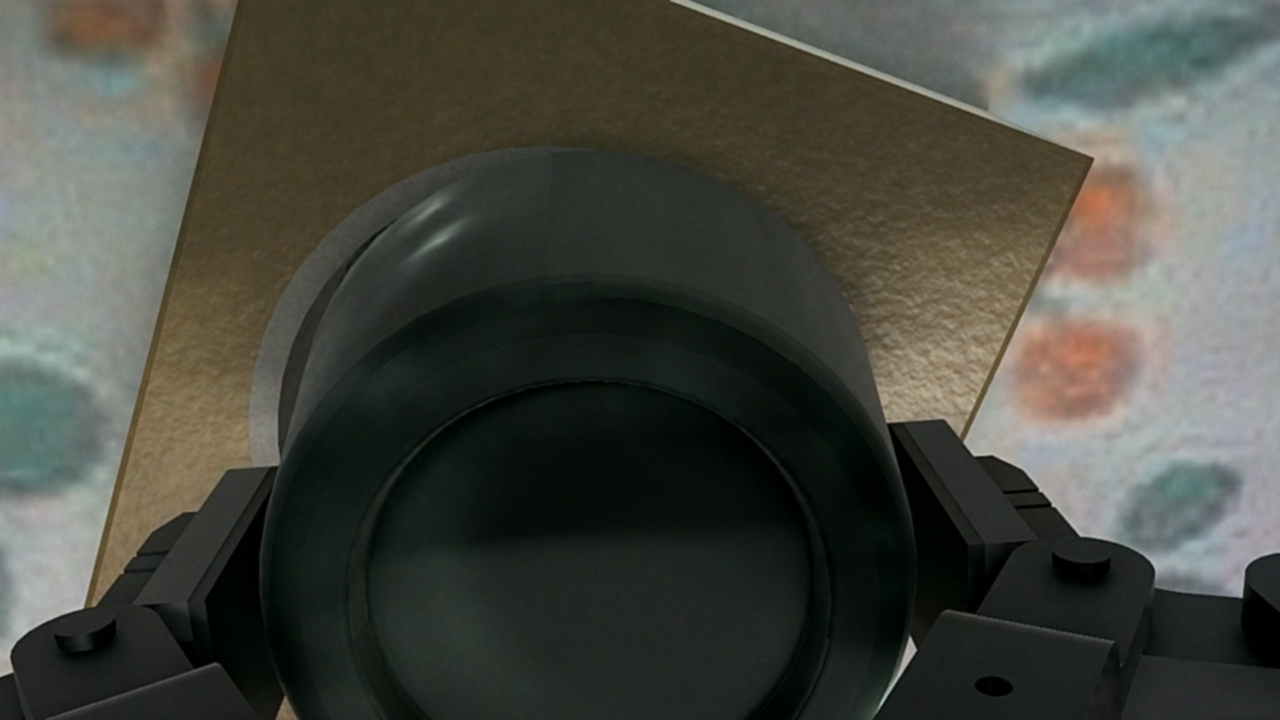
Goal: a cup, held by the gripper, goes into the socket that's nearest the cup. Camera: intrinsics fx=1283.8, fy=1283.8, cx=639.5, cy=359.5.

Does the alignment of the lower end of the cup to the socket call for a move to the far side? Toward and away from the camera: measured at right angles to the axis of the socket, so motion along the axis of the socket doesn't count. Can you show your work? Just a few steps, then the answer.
Leading end at [590, 439], socket at [551, 446]
Gap along the axis ≈ 11.8 mm
Pushed straight in, it lands at [592, 409]
Its miss has a component of 40.3 px to the near side
Scale that way ≈ 6.49 px/mm
Offset = 40.3 / 6.49 = 6.2 mm
Answer: yes
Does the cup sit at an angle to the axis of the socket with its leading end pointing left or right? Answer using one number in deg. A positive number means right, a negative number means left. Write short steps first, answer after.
Leading end at [590, 439]
50 mm back along its center line: [591, 612]
If it were straight, that would be at [582, 625]
The difference has a component of 7.7 px right
At about 10.25 px/mm, that's 7.7 / 10.25 = 0.8 mm
Its tail end leans asin(0.8 / 50) = 1° that way, so its leading end points left
Answer: -1
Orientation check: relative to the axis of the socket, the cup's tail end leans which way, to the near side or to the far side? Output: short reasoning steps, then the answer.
Leading end at [590, 439]
50 mm back along its center line: [591, 612]
If it were straight, that would be at [582, 625]
The difference has a component of 14.2 px to the near side
At about 9.13 px/mm, that's 14.2 / 9.13 = 1.6 mm
Its tail end leans asin(1.6 / 50) = 2° that way, so its leading end points to the far side
Answer: near side
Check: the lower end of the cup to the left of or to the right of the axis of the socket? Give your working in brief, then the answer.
Leading end at [590, 439], socket at [551, 446]
Gap along the axis ≈ 11.8 mm
Pushed straight in, it lands at [592, 409]
Its miss has a component of 37.5 px right
Scale that way ≈ 6.95 px/mm
Offset = 37.5 / 6.95 = 5.4 mm
Answer: right
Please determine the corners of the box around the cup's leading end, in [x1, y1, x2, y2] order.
[300, 149, 876, 694]
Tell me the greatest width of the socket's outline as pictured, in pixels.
544
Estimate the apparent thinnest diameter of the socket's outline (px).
504
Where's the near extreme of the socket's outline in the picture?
[572, 177]
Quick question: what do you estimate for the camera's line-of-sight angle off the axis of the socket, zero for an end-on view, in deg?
22
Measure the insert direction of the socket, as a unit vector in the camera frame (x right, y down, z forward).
[-0.02, -0.31, 0.95]
